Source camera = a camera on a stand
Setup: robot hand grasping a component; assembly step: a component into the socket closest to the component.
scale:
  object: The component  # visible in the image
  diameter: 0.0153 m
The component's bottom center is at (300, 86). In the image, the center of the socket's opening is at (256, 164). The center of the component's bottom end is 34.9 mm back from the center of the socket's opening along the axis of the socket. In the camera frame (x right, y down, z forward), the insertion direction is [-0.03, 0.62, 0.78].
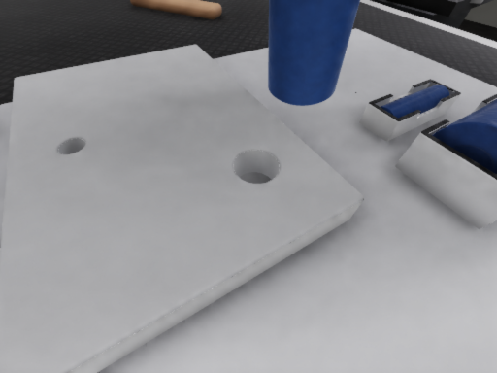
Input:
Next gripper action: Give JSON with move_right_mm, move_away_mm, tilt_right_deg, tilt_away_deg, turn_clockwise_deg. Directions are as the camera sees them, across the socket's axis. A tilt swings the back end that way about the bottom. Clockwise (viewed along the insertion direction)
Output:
{"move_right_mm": -9.5, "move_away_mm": 6.8, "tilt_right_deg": 4, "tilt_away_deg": 5, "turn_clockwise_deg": 0}
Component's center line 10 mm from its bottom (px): (307, 39)
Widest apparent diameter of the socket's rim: 47 px
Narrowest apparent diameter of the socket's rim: 34 px
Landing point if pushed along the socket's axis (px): (280, 181)
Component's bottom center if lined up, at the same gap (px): (263, 69)
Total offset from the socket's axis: 11.7 mm
